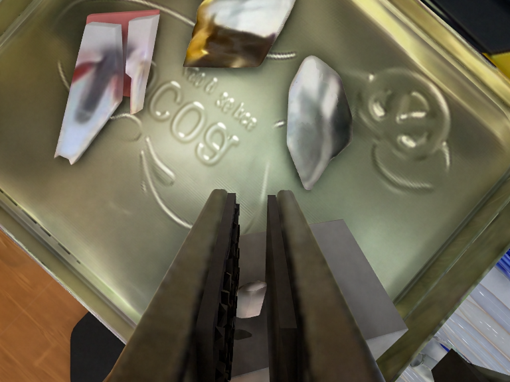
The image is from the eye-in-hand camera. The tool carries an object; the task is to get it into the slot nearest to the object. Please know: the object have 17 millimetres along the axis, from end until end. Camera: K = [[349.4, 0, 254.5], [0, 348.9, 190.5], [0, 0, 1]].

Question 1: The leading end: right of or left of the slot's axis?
Right
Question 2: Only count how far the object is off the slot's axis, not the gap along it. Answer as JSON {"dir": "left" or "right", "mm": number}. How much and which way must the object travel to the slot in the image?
{"dir": "left", "mm": 0.6}
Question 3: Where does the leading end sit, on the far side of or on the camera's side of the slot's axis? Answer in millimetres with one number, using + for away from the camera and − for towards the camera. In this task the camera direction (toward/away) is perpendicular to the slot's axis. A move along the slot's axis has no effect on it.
-1.6
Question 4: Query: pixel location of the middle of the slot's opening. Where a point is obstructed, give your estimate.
(238, 334)
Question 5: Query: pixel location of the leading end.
(245, 315)
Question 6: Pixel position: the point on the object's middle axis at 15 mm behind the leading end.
(253, 287)
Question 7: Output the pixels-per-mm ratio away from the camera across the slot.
3.3
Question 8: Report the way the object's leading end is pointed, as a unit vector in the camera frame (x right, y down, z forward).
[-0.14, 0.70, 0.70]
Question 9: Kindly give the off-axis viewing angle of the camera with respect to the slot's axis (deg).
23°
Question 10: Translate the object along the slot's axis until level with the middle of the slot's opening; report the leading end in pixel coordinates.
(239, 340)
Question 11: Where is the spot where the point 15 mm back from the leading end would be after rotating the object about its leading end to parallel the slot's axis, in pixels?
(252, 287)
